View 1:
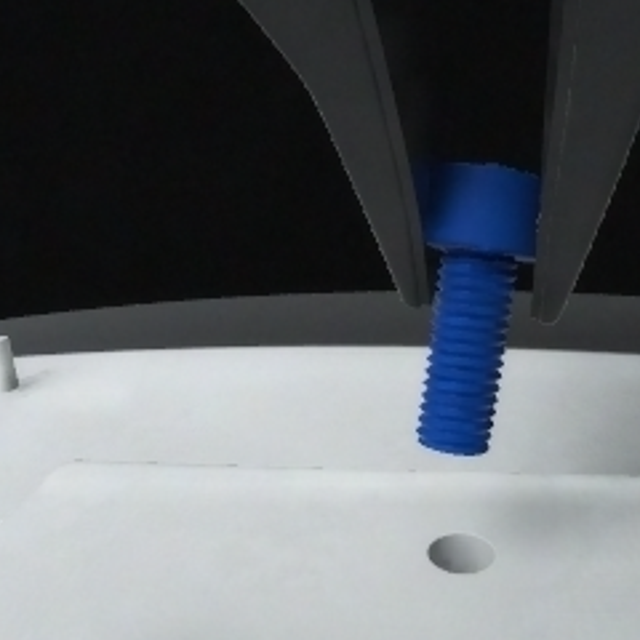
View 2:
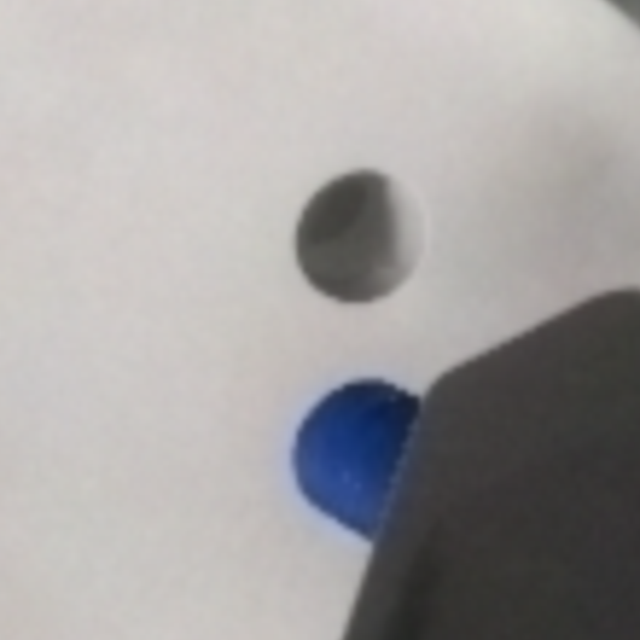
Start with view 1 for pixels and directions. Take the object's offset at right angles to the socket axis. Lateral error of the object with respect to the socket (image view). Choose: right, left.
Left

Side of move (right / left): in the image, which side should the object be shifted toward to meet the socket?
Right

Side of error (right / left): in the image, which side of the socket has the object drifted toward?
Left

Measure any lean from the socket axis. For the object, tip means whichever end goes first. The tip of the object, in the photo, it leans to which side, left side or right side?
left

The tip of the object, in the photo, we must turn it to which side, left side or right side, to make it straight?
right

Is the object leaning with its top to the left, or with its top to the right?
Top to the right

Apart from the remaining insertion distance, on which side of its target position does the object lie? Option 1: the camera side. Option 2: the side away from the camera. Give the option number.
1

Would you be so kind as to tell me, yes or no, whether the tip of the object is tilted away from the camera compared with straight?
No

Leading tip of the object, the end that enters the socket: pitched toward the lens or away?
Toward the lens

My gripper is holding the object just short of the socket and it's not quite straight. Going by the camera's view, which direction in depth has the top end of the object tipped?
Away from the camera
